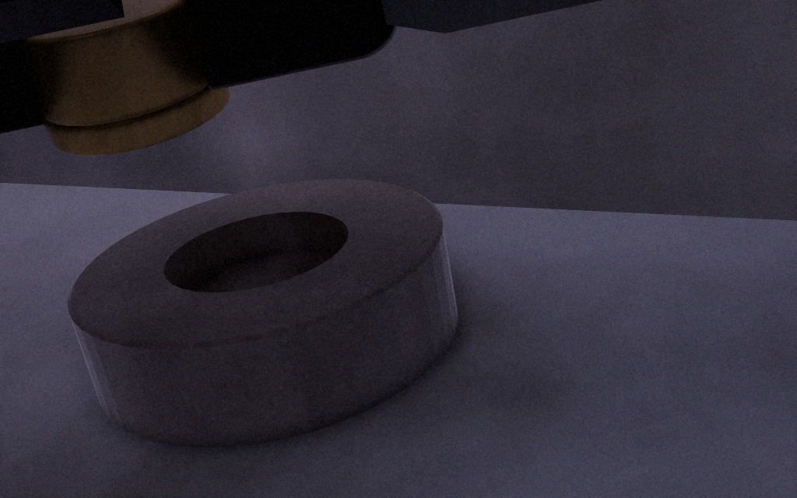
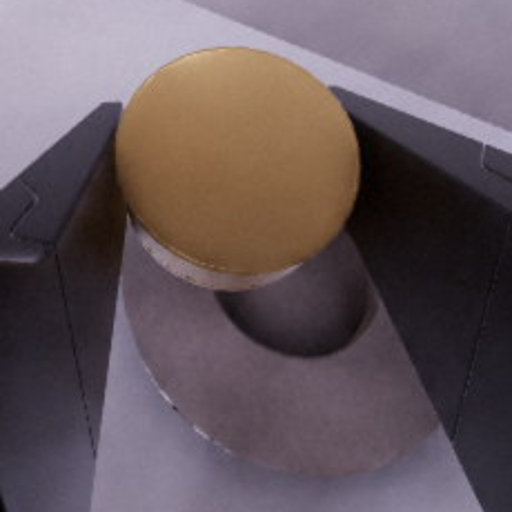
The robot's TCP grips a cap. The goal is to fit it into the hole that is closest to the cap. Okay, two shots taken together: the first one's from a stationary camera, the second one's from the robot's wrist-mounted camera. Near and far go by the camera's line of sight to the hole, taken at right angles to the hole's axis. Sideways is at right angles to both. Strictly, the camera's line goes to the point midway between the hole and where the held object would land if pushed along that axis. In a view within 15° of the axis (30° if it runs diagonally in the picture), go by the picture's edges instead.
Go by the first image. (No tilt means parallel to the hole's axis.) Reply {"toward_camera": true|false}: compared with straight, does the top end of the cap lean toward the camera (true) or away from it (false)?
{"toward_camera": true}
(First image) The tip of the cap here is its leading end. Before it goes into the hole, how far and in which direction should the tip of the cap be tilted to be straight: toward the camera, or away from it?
5.5° toward the camera
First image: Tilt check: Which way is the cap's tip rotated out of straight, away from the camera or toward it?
The tip is rotated 5.5° away from the camera.
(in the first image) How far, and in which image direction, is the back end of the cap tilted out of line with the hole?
2.6° to the left
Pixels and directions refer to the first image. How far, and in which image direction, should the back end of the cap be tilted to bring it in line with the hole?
2.6° to the right
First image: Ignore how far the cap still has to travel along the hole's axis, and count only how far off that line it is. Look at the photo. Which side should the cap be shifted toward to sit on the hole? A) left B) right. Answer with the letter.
B
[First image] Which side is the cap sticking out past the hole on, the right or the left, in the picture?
left
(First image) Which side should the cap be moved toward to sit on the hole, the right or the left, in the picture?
right
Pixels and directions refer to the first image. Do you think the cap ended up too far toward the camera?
No
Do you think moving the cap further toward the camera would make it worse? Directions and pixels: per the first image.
No
